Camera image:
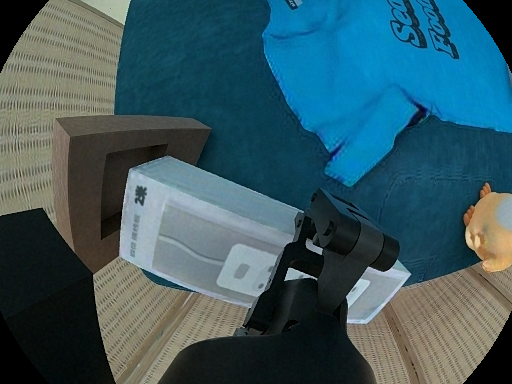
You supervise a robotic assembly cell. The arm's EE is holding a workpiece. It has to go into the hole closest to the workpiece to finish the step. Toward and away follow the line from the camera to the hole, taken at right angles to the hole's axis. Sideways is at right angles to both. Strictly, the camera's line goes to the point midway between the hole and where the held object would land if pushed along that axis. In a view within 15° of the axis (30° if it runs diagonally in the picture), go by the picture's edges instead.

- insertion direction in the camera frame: [-0.85, -0.53, 0.06]
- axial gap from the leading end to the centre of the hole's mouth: 12.6 mm
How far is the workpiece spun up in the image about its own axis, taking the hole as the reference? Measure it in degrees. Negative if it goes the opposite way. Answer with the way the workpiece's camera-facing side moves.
+6
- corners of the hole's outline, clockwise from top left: [106, 153], [168, 143], [148, 212], [100, 240]
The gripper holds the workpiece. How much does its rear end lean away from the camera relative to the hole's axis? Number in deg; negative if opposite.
+7
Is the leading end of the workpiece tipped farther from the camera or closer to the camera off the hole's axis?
closer
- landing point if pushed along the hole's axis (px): [132, 195]
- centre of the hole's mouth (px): [131, 190]
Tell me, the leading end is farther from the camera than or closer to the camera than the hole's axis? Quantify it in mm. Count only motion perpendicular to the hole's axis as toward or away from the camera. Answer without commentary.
farther, 4.6 mm
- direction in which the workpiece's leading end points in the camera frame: [-0.91, -0.38, -0.14]
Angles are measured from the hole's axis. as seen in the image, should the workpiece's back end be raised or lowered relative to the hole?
it should be lowered.
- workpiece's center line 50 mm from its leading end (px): [192, 226]
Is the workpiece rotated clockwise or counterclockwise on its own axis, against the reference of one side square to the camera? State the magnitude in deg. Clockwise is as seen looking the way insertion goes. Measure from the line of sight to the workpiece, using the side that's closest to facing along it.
counterclockwise, 32°
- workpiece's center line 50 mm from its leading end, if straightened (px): [185, 237]
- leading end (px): [141, 203]
